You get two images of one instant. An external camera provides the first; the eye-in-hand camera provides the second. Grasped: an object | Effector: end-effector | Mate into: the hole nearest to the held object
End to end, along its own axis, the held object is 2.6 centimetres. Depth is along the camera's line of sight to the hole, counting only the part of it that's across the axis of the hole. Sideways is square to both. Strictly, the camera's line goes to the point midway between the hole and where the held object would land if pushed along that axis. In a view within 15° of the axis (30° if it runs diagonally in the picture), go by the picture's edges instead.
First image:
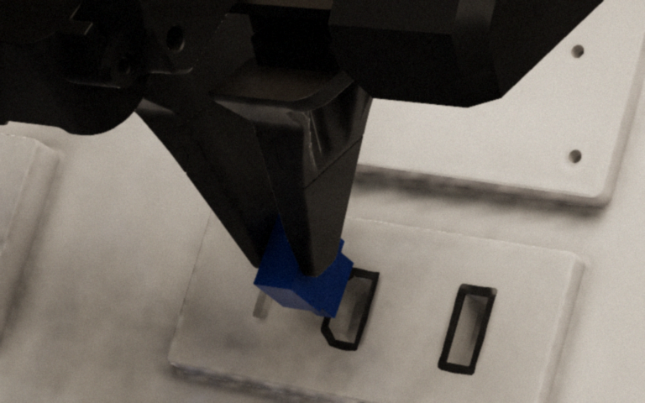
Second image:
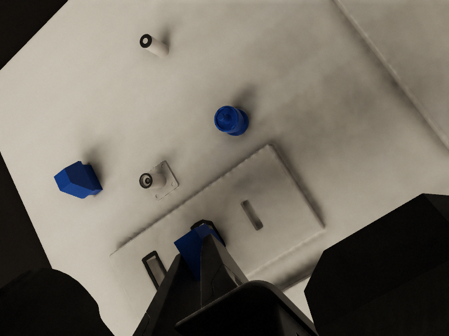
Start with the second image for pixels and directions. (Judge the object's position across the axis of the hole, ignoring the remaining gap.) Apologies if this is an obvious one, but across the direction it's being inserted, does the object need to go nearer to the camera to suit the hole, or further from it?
further

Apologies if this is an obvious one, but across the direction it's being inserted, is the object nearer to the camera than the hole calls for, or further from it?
nearer

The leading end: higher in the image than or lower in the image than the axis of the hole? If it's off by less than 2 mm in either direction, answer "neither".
Lower

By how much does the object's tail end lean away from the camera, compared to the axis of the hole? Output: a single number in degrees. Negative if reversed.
-4

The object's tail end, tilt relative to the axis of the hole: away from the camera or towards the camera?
Towards

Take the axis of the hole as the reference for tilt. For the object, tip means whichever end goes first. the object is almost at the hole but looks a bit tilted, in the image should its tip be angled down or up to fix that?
its tip should be angled down.

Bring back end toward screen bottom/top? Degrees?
Toward screen top, 5°
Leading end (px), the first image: [332, 288]
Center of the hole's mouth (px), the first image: [348, 308]
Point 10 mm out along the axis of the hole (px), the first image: [330, 297]
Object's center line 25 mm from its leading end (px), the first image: [285, 251]
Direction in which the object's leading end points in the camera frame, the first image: [0.49, 0.42, 0.76]
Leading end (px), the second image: [214, 243]
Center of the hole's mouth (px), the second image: [209, 239]
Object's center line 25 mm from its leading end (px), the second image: [196, 254]
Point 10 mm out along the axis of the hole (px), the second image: [201, 242]
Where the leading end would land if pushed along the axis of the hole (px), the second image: [217, 242]
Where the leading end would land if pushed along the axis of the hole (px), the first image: [340, 293]

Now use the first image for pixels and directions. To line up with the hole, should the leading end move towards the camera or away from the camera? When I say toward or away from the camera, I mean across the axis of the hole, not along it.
Towards

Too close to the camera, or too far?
Too far.

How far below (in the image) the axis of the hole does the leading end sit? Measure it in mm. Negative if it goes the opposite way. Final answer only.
-2.3

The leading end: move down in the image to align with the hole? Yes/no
Yes
